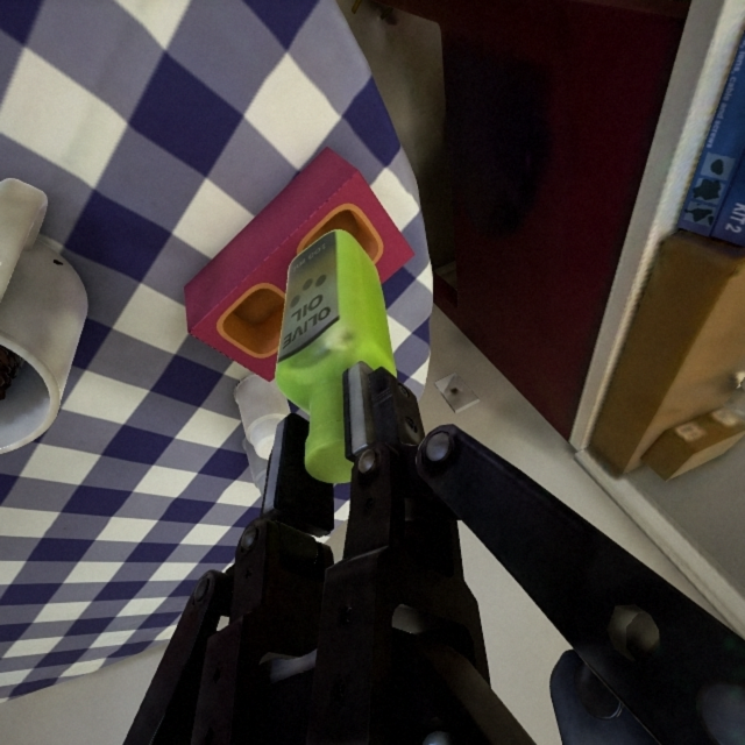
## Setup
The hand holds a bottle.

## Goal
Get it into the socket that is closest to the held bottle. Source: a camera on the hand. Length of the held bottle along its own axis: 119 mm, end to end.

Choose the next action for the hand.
Tilt the bottle's back end 15 degrees right, pivoting on its leading end. Shift the bottle 14.9 mm right and 4.9 mm down in the image. Then slide it straight in.
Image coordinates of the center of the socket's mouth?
(342, 251)
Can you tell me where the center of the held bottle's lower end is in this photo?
(334, 271)
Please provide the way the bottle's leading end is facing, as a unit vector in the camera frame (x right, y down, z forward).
[-0.12, -0.68, 0.72]
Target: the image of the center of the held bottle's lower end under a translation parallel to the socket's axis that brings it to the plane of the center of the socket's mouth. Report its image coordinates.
(317, 247)
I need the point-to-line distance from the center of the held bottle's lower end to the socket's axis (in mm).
15.7
